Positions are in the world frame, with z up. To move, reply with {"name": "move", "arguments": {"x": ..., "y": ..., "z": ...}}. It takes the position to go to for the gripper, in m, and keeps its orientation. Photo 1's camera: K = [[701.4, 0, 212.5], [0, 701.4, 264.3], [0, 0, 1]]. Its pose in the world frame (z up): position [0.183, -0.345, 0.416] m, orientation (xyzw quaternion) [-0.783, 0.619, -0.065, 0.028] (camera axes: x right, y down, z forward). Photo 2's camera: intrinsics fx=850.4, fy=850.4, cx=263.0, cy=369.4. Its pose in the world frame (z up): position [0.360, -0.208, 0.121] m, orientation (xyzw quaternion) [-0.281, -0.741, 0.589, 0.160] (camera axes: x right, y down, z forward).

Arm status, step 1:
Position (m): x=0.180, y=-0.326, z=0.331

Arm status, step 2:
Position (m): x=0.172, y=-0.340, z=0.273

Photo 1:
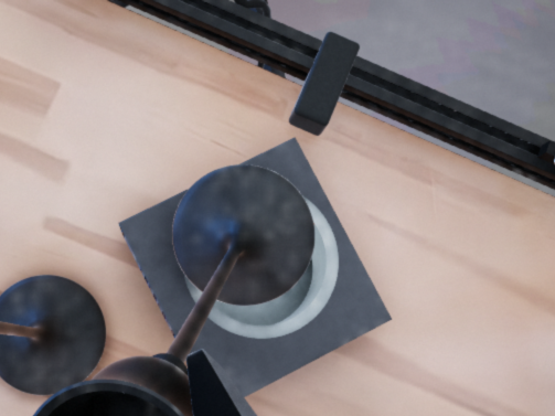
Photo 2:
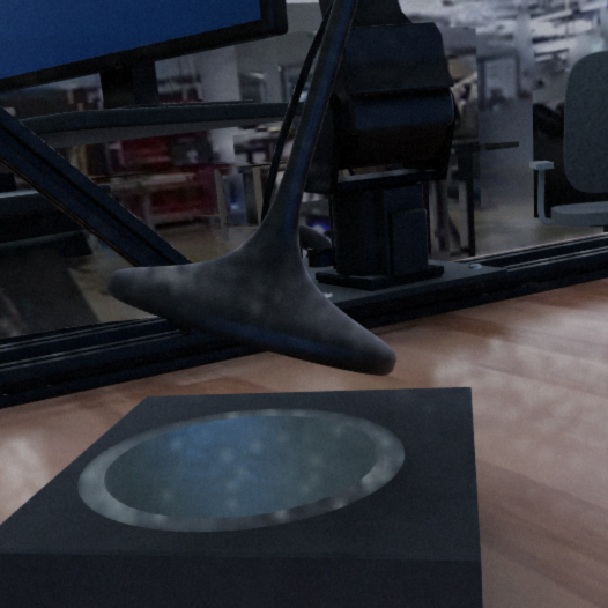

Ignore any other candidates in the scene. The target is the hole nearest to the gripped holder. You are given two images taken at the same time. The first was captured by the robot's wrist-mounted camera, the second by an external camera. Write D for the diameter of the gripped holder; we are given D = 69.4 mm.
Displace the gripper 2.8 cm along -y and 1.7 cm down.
{"name": "move", "arguments": {"x": 0.172, "y": -0.368, "z": 0.256}}
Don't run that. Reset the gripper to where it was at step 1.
{"name": "move", "arguments": {"x": 0.180, "y": -0.326, "z": 0.331}}
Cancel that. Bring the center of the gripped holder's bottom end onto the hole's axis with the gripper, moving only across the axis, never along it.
{"name": "move", "arguments": {"x": 0.168, "y": -0.355, "z": 0.273}}
